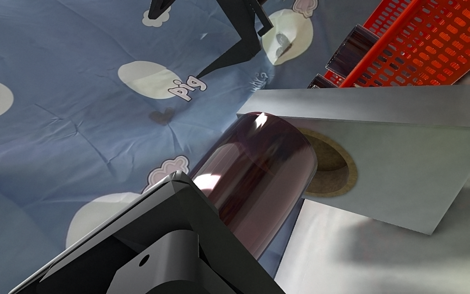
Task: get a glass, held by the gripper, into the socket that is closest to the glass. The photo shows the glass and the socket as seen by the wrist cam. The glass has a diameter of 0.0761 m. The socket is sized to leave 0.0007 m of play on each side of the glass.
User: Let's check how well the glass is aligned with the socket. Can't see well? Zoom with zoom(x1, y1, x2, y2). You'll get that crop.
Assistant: zoom(170, 30, 390, 250)
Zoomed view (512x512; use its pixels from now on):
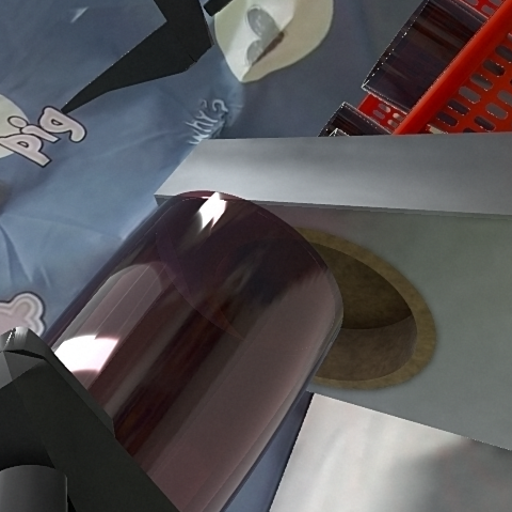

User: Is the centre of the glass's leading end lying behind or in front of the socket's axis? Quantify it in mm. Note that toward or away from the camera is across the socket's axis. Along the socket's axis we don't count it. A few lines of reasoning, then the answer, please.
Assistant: Leading end at (236, 280), socket at (304, 316)
Gap along the axis ≈ 13.2 mm
Pushed straight in, it lands at (250, 256)
Its miss has a component of 30.0 px toward the viewer
Scale that way ≈ 1.69 px/mm
Offset = 30.0 / 1.69 = 17.8 mm
Final answer: 17.8 mm in front

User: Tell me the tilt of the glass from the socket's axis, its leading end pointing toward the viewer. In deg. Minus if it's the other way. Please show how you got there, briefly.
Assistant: If it were straight, the glass would be seen about 52° from end-on
It's seen about 55° from end-on
Its back end leans 55 - 52 = 3° away from the viewer, so its leading end points toward the viewer
Final answer: 3

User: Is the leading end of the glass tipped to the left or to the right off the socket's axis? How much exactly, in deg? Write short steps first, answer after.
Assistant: Leading end at (236, 280)
50 mm back along its center line: (155, 386)
If it were straight, that would be at (168, 392)
The difference has a component of 15.6 px to the left
At about 3.31 px/mm, that's 15.6 / 3.31 = 4.7 mm
Its back end leans asin(4.7 / 50) = 5° that way, so its leading end points to the right
Final answer: 5° right
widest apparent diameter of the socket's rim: 214 px
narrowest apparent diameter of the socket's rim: 126 px
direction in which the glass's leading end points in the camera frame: [0.59, -0.64, 0.49]
